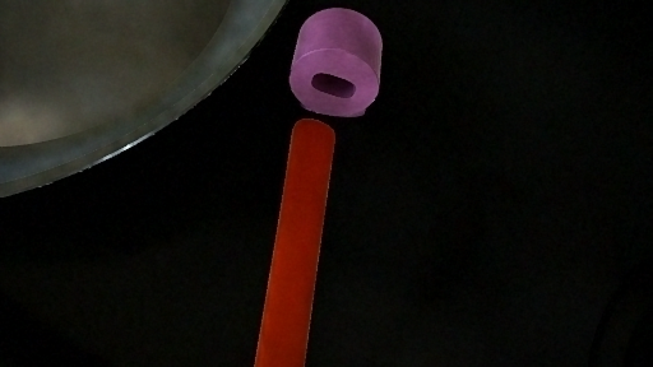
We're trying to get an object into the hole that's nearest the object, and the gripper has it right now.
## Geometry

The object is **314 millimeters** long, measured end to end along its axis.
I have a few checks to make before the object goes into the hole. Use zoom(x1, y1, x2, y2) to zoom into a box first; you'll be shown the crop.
zoom(230, 20, 430, 220)
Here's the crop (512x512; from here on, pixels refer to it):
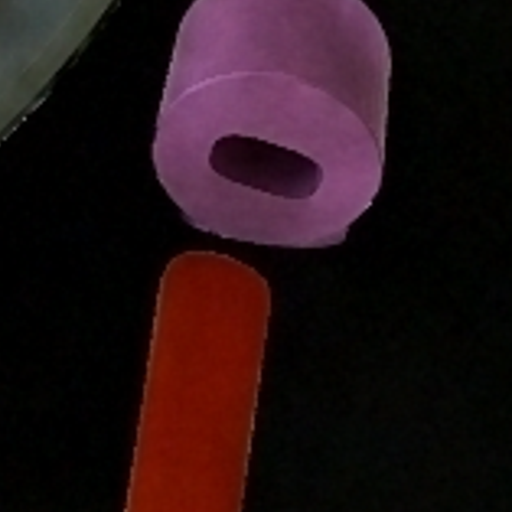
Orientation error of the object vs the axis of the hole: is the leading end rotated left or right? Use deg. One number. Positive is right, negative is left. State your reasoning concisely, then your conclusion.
Leading end at (219, 263)
30 mm back along its center line: (194, 433)
If it were straight, that would be at (190, 431)
The difference has a component of 4.0 px right
At about 7.38 px/mm, that's 4.0 / 7.38 = 0.5 mm
Its tail end leans asin(0.5 / 30) = 1° that way, so its leading end points left
Final answer: -1
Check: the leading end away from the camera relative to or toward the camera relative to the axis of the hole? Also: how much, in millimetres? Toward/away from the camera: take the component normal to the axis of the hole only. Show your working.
Leading end at (219, 263), hole at (266, 167)
Gap along the axis ≈ 14.3 mm
Pushed straight in, it lands at (231, 194)
Its miss has a component of 31.8 px away from the camera
Scale that way ≈ 4.64 px/mm
Offset = 31.8 / 4.64 = 6.9 mm
Final answer: 6.9 mm away
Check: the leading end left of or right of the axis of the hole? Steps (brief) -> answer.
Leading end at (219, 263), hole at (266, 167)
Gap along the axis ≈ 14.3 mm
Pushed straight in, it lands at (231, 194)
Its miss has a component of 29.4 px left
Scale that way ≈ 6.46 px/mm
Offset = 29.4 / 6.46 = 4.6 mm
Final answer: Left
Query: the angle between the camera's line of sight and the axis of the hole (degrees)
45
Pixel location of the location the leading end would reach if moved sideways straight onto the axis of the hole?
(255, 237)
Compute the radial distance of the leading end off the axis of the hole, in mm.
8.2
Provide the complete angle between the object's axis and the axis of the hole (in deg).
1
